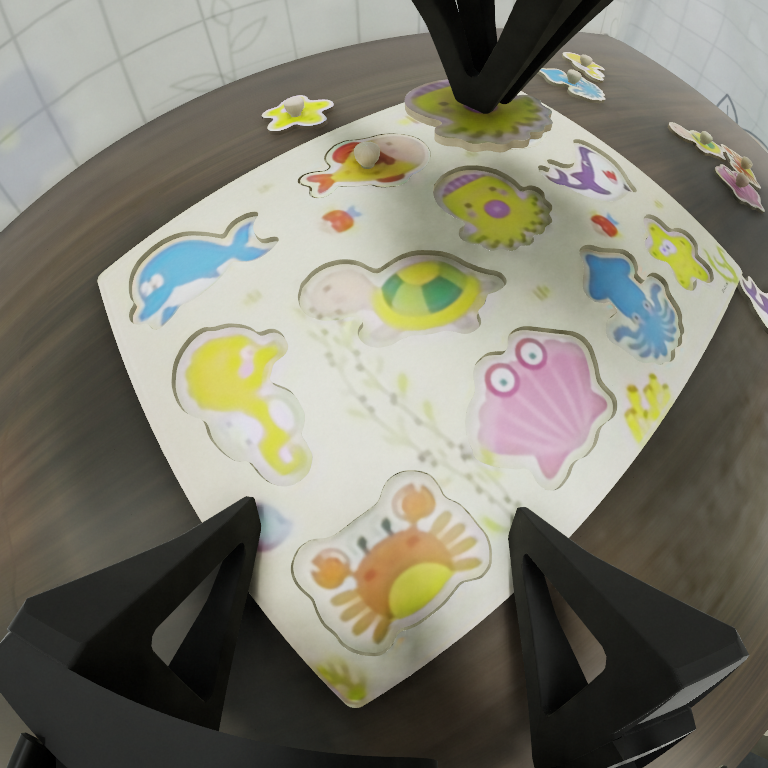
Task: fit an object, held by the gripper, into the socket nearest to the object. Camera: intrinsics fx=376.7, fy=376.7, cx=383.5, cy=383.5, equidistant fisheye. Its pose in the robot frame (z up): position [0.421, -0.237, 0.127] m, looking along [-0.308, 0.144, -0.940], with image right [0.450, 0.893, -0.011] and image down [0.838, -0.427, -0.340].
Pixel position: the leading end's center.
[479, 113]
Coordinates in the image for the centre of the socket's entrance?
[495, 204]
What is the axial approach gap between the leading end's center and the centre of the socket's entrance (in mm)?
47.4
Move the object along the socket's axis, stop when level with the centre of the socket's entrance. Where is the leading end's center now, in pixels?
[462, 197]
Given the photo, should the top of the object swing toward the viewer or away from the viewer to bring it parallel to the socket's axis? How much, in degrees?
0.9 degrees toward
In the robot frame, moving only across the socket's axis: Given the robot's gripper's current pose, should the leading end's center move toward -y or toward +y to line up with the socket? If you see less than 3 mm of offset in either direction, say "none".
+y
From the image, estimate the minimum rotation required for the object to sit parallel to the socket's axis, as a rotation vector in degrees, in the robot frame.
[-2, 4, 0]
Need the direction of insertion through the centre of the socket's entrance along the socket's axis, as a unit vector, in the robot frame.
[0.00, 0.00, -1.00]
